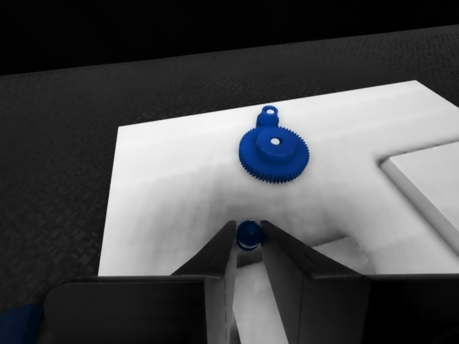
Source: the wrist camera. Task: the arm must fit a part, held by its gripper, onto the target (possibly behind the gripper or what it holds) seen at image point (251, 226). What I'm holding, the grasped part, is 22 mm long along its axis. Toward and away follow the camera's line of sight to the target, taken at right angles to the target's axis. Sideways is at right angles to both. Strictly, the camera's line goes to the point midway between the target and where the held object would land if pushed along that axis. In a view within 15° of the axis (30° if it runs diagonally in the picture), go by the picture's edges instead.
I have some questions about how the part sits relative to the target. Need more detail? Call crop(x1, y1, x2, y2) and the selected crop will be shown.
crop(190, 190, 290, 290)
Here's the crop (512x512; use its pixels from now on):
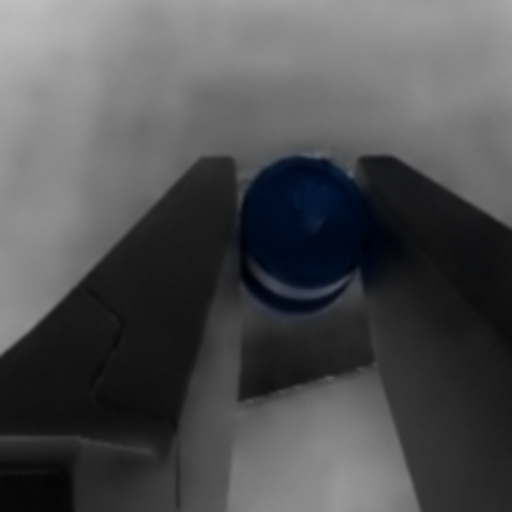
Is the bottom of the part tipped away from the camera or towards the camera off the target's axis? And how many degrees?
away, 1°
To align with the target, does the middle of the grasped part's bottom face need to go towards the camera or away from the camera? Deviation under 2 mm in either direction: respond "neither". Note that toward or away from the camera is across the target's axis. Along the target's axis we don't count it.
away
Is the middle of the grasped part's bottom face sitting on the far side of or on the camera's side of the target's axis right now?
camera's side
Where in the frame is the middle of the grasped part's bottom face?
(292, 252)
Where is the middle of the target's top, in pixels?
(313, 186)
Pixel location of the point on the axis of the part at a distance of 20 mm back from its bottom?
(310, 206)
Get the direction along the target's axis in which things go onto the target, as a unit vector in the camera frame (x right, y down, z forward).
[0.00, 0.56, 0.83]
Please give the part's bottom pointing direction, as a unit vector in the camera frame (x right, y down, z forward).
[-0.01, 0.54, 0.84]
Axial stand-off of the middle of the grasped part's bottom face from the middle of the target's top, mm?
2 mm
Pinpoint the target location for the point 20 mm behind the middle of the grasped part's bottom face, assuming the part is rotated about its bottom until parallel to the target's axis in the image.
(309, 201)
